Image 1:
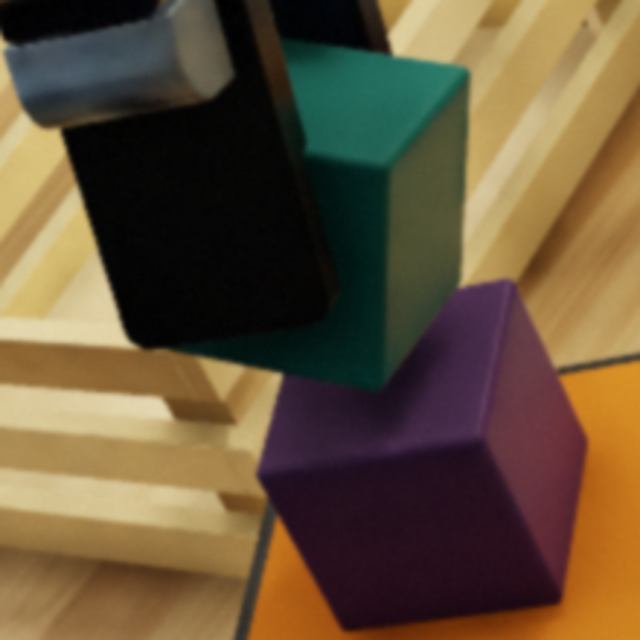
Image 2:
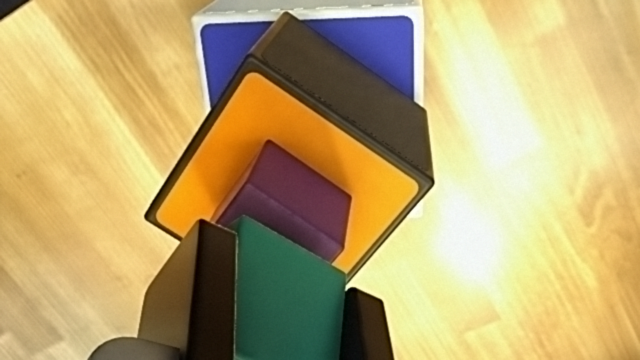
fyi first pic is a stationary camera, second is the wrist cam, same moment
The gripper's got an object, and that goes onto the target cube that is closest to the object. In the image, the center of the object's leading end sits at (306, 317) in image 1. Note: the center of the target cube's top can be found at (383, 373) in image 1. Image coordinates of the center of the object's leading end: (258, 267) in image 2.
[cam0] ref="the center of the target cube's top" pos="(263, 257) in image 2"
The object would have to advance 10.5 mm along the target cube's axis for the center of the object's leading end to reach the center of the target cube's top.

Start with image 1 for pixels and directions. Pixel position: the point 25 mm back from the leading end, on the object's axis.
(310, 96)
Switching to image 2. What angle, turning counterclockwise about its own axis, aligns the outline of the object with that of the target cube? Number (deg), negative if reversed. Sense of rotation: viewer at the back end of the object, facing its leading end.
+8.4
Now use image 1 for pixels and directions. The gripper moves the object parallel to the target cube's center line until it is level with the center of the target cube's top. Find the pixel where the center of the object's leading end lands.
(344, 389)
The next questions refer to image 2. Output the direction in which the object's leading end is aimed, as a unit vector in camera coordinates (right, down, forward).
[0.10, -0.76, 0.64]
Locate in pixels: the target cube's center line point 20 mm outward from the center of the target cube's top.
(242, 314)
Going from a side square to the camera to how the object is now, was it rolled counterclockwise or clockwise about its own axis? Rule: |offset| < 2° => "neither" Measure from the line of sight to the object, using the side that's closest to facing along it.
Clockwise
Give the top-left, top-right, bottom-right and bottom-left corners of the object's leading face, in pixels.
(170, 262), (243, 211), (349, 271), (270, 312)
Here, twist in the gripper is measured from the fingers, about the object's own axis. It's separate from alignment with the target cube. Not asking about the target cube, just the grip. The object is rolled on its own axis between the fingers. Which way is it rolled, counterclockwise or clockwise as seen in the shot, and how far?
Clockwise, 6.5°
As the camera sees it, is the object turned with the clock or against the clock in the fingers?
with
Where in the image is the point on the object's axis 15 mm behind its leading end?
(244, 338)
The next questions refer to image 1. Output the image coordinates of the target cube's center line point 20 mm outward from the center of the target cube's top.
(311, 232)
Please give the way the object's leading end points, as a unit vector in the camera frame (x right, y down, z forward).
[0.06, 0.86, 0.50]
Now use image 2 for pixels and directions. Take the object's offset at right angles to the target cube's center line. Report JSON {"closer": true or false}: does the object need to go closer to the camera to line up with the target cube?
{"closer": false}
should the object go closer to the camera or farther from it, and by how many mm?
farther from the camera, 4.4 mm
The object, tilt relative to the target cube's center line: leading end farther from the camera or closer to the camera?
Closer
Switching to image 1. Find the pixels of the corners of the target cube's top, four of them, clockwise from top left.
(294, 314), (515, 272), (481, 439), (250, 476)
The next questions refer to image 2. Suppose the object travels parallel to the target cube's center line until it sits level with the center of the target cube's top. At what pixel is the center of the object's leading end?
(268, 239)
